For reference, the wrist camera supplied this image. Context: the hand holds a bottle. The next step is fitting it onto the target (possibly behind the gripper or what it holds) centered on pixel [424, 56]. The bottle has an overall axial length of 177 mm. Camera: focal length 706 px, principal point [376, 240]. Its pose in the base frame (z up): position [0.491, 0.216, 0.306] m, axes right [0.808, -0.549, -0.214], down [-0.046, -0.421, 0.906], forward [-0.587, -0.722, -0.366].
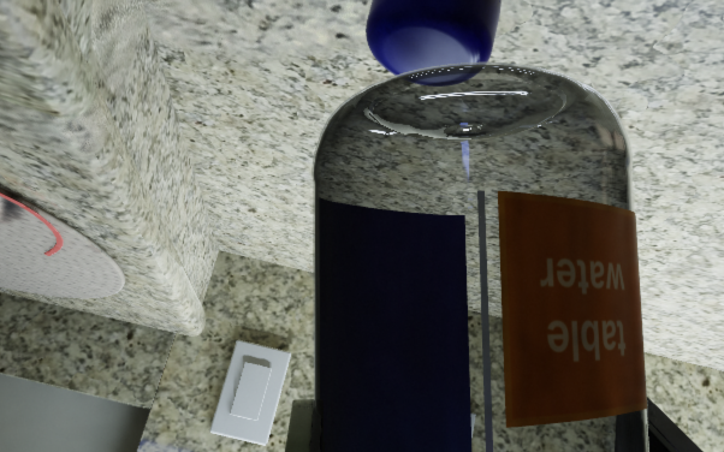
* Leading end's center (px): [466, 103]
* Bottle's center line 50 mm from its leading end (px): [472, 325]
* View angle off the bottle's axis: 72°
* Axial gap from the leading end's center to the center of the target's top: 11.8 mm
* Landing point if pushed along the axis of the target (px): [474, 61]
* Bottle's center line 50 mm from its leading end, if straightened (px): [424, 311]
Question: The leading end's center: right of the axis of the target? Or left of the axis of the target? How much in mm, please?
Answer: Right, 11.7 mm
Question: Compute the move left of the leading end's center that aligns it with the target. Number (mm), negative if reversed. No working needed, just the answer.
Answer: 11.7
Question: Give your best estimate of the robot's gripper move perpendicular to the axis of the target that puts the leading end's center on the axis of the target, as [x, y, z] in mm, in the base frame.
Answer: [-10.7, 5.3, 0.0]
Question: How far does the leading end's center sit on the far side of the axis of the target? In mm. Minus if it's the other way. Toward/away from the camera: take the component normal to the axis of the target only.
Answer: -2.0
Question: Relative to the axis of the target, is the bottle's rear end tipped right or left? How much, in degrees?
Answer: Right, 13°
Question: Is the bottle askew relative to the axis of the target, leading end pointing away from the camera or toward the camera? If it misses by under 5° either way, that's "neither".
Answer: Toward
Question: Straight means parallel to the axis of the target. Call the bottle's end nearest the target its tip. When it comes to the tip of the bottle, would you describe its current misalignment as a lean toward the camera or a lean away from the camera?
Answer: Toward
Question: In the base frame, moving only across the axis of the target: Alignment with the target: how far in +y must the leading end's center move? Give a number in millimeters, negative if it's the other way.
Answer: 5.3
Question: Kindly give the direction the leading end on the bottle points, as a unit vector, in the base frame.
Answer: [-0.04, 0.33, -0.94]
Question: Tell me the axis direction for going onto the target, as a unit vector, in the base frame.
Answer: [0.00, 0.00, -1.00]
